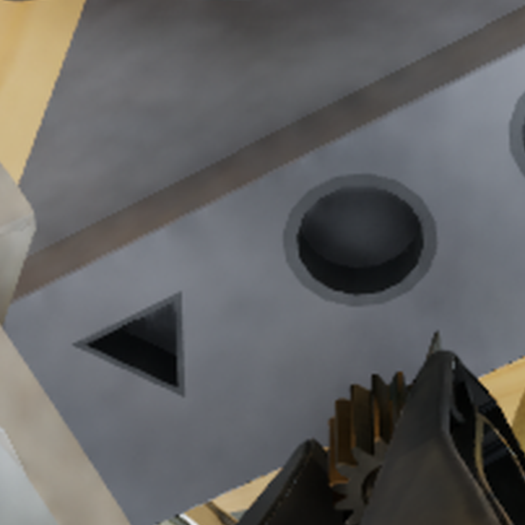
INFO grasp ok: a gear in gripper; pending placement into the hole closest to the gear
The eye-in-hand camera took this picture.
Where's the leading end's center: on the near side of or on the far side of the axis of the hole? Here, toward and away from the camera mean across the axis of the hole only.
Far side

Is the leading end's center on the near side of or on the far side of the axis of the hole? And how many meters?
0.0120 m to the far side

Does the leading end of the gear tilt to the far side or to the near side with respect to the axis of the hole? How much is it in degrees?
1.2 degrees to the near side
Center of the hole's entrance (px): (360, 241)
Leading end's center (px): (393, 422)
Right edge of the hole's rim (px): (423, 238)
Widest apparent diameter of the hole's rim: 127 px
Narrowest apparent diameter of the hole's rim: 108 px
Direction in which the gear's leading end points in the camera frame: [-0.03, -0.38, 0.93]
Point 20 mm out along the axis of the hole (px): (362, 317)
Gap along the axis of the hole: 0.0285 m
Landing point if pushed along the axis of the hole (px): (385, 303)
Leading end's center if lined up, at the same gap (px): (364, 354)
